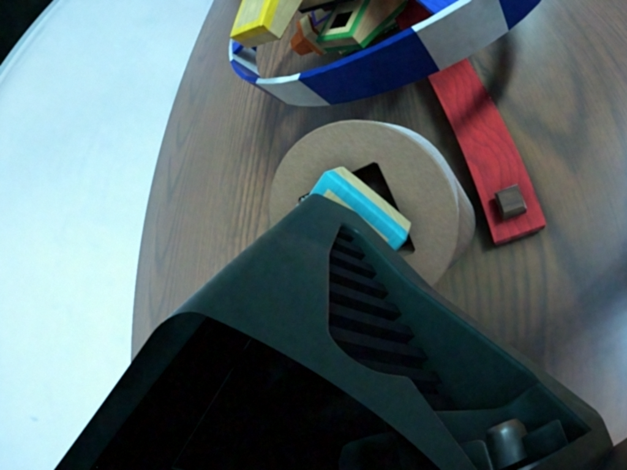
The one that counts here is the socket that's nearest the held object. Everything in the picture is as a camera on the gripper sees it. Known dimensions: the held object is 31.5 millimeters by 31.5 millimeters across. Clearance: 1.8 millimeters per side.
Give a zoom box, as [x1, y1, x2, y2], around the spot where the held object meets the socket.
[220, 130, 470, 380]
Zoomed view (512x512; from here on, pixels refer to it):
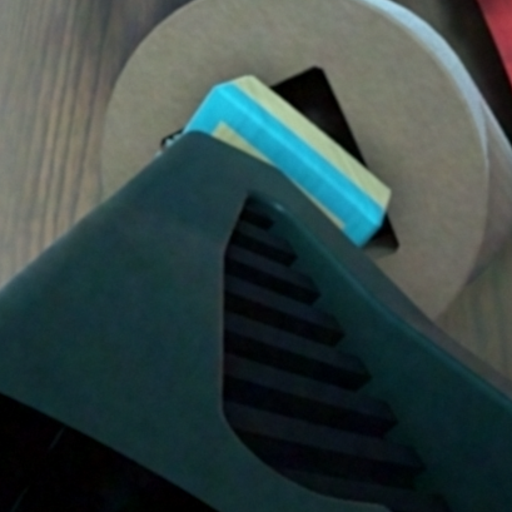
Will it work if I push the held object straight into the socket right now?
No. Roll the held object 27° clockwise, as seen from its tail end. Then guide it straight in.
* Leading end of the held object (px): (268, 198)
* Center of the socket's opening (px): (275, 193)
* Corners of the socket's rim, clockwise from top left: (157, 141), (320, 62), (402, 250), (235, 304)
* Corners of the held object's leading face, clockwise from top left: (249, 70), (395, 192), (283, 313), (156, 203)
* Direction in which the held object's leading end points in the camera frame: [0.40, -0.31, 0.86]
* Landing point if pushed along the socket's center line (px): (274, 192)
